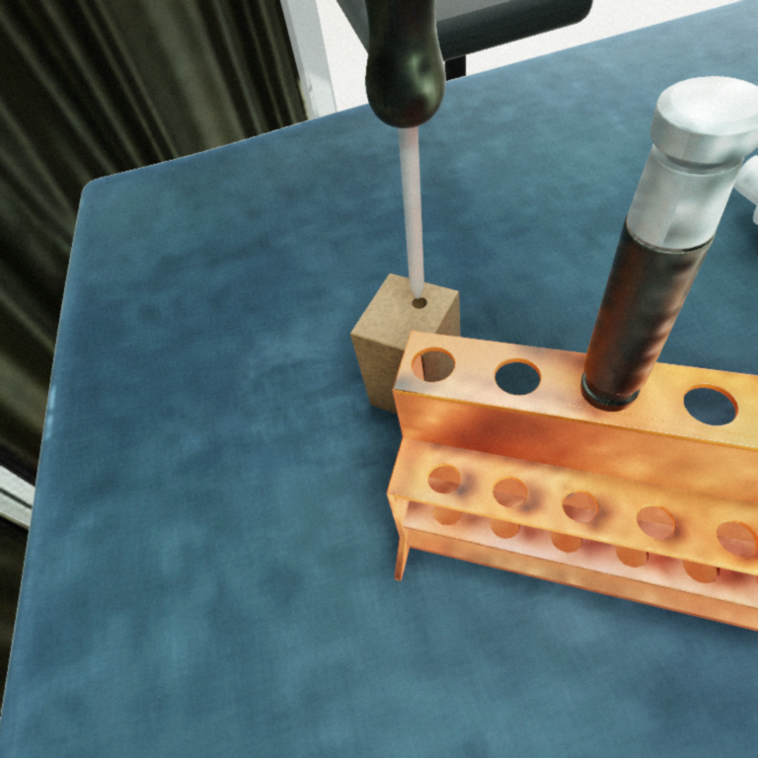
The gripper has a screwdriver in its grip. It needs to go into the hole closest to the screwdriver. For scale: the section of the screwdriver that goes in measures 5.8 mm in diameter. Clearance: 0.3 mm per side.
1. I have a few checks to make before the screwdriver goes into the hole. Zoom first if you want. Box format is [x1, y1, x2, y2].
[360, 220, 460, 320]
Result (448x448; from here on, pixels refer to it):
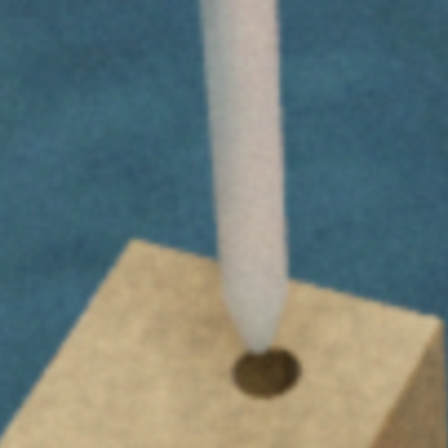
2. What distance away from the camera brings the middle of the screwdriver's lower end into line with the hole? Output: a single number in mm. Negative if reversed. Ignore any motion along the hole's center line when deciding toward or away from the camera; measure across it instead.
-0.1
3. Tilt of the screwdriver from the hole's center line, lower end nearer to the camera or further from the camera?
further
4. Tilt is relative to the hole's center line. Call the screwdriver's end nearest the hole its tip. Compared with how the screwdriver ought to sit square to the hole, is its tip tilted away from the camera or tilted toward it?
Away from the camera
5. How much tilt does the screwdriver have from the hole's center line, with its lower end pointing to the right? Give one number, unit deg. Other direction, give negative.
-2.3
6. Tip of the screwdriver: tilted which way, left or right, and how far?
2.3° to the left
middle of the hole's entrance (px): (266, 372)
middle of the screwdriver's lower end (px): (257, 341)
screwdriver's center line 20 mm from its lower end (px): (248, 186)
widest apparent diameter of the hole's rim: 70 px
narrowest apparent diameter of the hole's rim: 51 px
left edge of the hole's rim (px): (231, 377)
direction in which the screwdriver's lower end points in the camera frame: [0.10, 0.51, 0.85]
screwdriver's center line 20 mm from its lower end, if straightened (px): (237, 175)
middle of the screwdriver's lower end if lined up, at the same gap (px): (262, 341)
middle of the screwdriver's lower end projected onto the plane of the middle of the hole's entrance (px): (261, 372)
